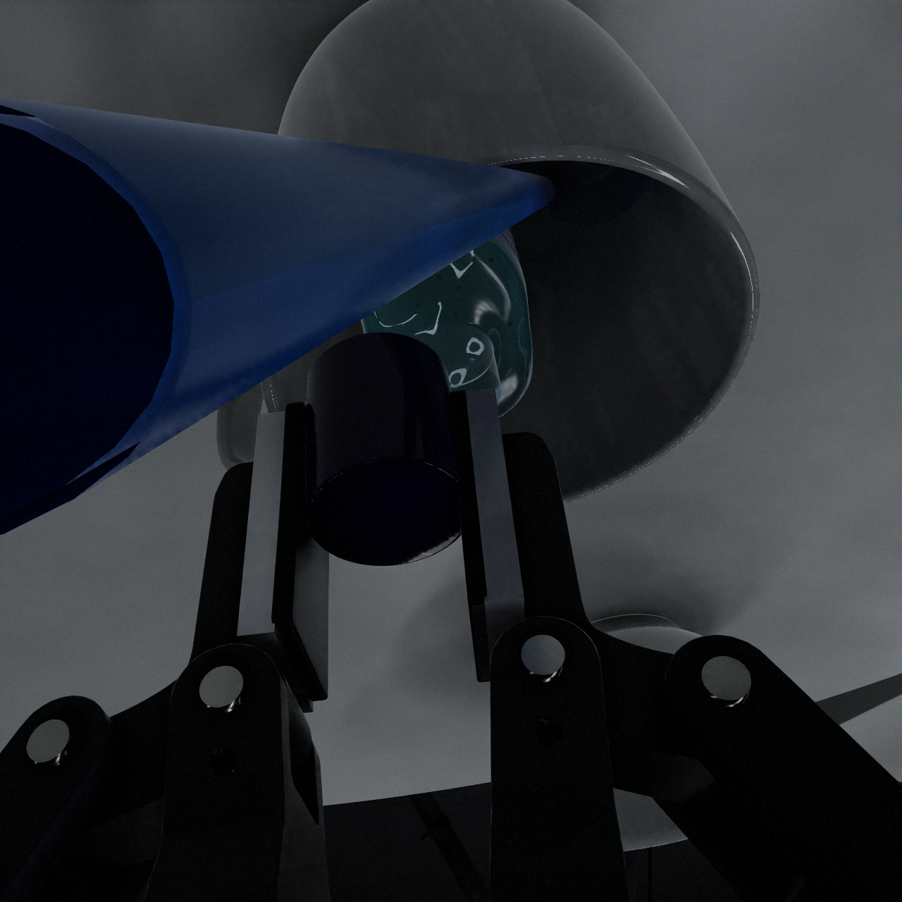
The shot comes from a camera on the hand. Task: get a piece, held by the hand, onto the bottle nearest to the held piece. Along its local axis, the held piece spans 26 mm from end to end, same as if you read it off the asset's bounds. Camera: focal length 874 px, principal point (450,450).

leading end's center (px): (377,387)
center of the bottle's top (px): (451,355)
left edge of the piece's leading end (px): (306,397)
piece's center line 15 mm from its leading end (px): (384,457)
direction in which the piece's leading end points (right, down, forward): [-0.13, -0.72, 0.68]
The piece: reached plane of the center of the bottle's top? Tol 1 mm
no
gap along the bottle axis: 18 mm
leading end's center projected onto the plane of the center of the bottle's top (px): (370,313)
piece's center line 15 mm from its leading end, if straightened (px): (384,460)
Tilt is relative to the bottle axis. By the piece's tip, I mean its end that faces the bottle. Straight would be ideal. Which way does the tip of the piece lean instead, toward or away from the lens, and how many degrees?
Away from the lens, 3.0°
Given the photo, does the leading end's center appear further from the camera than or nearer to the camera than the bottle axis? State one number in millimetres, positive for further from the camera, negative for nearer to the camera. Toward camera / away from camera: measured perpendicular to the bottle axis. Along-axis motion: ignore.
-12
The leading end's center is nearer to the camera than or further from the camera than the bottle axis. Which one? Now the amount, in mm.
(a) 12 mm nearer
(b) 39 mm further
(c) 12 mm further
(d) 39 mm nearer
a
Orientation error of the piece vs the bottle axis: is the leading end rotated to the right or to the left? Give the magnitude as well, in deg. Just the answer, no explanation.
0.4° left
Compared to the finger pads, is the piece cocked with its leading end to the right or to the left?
left
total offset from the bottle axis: 18 mm
